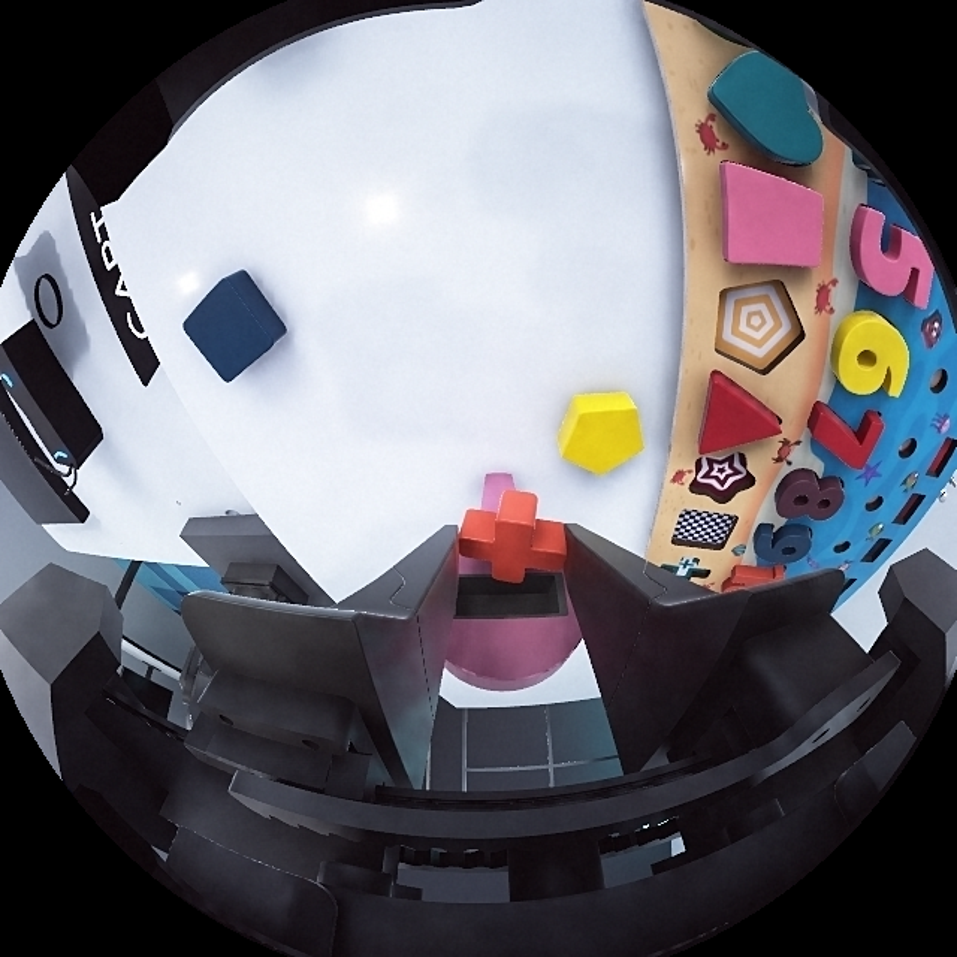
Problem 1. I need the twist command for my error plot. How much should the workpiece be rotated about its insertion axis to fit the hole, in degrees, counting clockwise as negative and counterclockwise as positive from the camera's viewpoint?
11.6°

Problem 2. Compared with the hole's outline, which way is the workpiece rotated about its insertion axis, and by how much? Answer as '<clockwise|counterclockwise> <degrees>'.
clockwise 11.6

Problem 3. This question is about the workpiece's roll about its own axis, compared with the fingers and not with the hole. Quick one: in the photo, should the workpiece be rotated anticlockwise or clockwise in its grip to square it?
It should be rotated anticlockwise in its grip.

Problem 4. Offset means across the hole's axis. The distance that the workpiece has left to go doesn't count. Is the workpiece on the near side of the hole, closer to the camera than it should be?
No
